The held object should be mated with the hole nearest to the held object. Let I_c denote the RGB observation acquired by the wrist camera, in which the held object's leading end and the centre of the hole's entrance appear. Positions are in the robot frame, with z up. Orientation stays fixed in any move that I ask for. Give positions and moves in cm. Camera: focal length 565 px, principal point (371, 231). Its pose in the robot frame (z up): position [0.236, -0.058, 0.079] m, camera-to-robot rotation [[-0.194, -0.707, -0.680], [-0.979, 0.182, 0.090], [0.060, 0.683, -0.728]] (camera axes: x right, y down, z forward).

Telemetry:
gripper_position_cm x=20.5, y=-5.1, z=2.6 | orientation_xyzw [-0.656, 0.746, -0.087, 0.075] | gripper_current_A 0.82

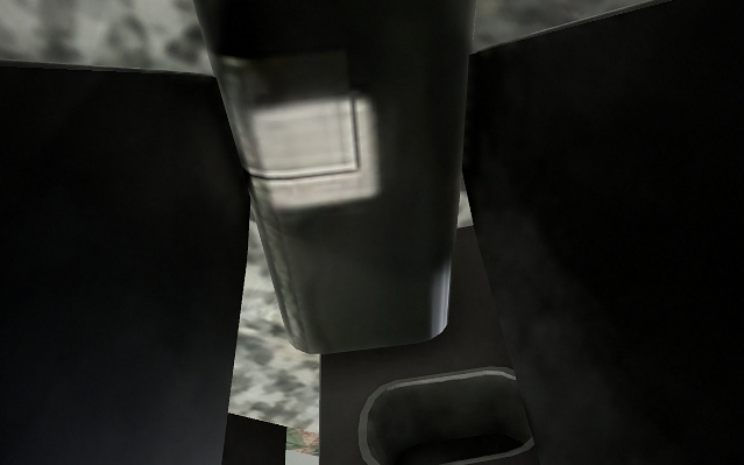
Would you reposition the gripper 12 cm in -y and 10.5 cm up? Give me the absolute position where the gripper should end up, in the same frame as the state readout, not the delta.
x=20.5, y=-17.1, z=13.1
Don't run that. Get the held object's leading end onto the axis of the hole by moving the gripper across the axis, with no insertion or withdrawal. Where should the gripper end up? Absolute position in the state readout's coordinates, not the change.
x=20.5, y=-6.1, z=3.8
